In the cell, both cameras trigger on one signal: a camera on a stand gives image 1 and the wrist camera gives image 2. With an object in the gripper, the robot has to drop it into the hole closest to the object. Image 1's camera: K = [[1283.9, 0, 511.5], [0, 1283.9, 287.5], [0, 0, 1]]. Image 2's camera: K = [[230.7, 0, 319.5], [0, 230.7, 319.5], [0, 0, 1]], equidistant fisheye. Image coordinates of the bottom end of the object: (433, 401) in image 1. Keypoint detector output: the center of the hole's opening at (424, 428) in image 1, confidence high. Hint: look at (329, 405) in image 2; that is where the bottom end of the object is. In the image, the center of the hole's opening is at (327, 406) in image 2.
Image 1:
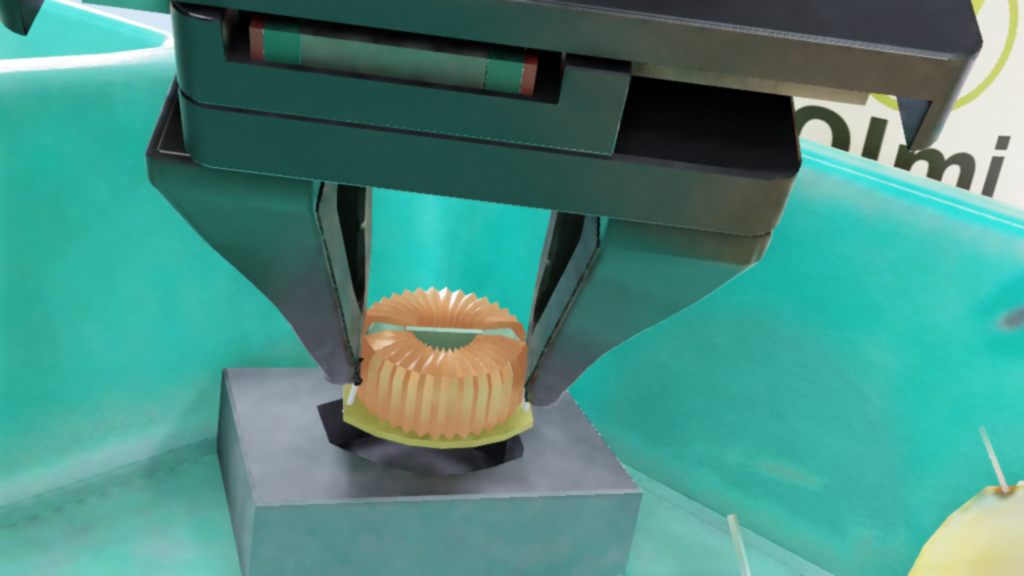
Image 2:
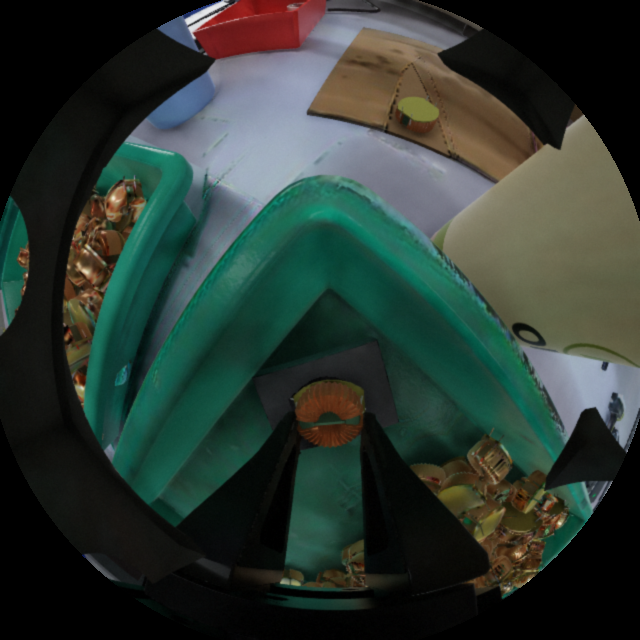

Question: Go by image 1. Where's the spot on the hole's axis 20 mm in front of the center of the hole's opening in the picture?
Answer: (439, 325)
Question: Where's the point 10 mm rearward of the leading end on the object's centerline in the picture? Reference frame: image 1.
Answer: (439, 354)
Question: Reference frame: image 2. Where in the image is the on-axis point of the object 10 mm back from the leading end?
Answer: (328, 417)
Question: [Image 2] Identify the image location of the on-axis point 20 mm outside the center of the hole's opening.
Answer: (326, 424)
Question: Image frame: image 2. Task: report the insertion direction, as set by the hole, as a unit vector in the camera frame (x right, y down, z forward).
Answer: [0.04, -0.02, 1.00]
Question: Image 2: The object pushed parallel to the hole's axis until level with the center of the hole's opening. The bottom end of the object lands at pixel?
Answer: (329, 402)
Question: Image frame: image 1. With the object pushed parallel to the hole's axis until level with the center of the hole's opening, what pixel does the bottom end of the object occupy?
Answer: (430, 423)
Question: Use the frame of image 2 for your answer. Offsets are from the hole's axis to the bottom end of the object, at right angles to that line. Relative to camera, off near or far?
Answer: Near
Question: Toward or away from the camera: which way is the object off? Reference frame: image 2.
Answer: Toward the camera
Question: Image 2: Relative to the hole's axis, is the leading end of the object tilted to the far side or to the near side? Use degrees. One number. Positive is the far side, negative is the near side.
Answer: -9
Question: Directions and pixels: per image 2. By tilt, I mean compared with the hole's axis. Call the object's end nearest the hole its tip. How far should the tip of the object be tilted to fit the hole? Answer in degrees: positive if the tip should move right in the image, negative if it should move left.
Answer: -2°
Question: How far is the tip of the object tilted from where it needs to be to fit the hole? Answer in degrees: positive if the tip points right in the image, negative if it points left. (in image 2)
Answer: +2°
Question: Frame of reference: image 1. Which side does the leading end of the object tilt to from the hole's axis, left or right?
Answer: Right
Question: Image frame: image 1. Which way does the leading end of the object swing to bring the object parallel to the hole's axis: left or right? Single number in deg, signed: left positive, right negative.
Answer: 2
